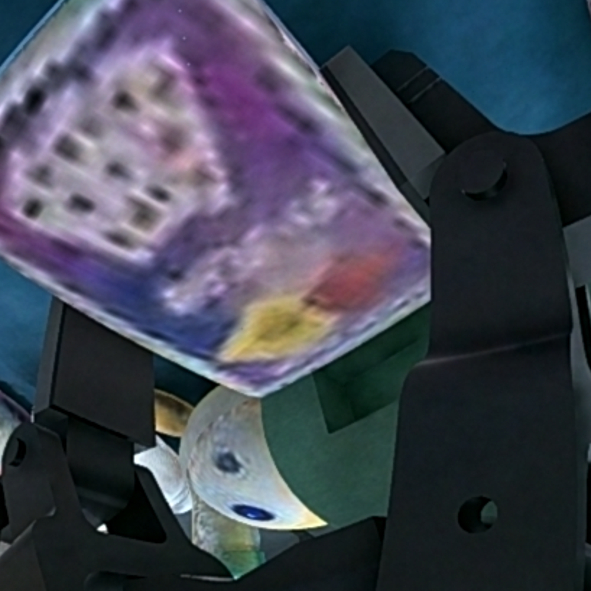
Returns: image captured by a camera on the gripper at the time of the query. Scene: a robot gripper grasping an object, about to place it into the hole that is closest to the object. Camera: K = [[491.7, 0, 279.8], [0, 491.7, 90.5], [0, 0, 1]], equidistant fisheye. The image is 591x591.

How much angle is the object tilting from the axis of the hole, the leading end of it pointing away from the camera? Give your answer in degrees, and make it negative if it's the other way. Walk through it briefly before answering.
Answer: If it were straight, the object would be seen about 40° from end-on
It's seen about 39° from end-on
Its tail end leans 40 - 39 = 1° towards the camera, so its leading end points away from the camera
Final answer: 1
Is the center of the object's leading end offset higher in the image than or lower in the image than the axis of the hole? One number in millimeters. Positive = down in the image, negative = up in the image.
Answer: 4.8
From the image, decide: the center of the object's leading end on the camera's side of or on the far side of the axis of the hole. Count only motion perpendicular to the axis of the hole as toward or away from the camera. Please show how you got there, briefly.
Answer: Leading end at (352, 316), hole at (420, 342)
Gap along the axis ≈ 20.7 mm
Pushed straight in, it lands at (391, 343)
Its miss has a component of 22.0 px away from the camera
Scale that way ≈ 3.01 px/mm
Offset = 22.0 / 3.01 = 7.3 mm
Final answer: far side
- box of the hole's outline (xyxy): [310, 239, 550, 435]
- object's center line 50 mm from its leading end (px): (211, 210)
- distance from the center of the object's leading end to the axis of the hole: 8.7 mm
